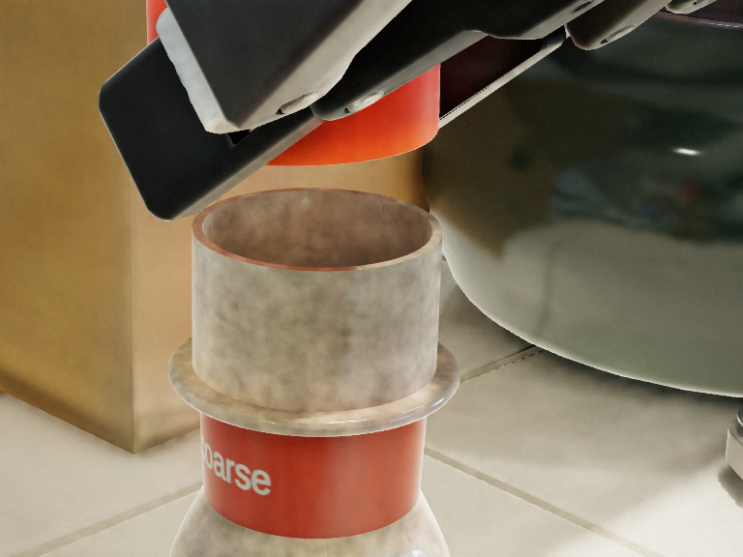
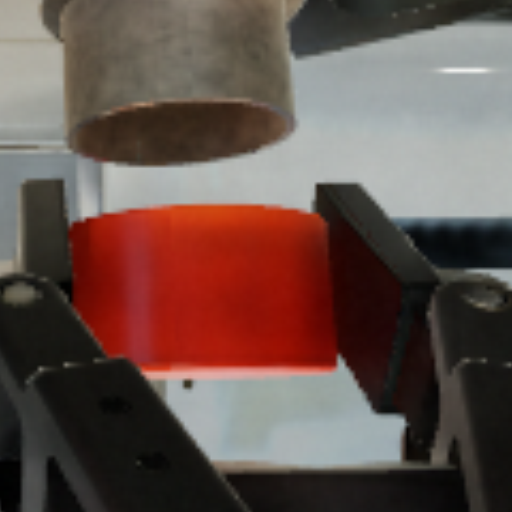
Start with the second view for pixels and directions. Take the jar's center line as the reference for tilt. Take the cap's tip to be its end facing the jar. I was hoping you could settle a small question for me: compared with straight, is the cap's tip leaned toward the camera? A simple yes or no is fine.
Yes

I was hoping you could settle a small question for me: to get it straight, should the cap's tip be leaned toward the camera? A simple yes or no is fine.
No

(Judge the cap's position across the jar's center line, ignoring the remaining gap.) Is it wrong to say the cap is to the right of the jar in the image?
No

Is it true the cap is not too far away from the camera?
No
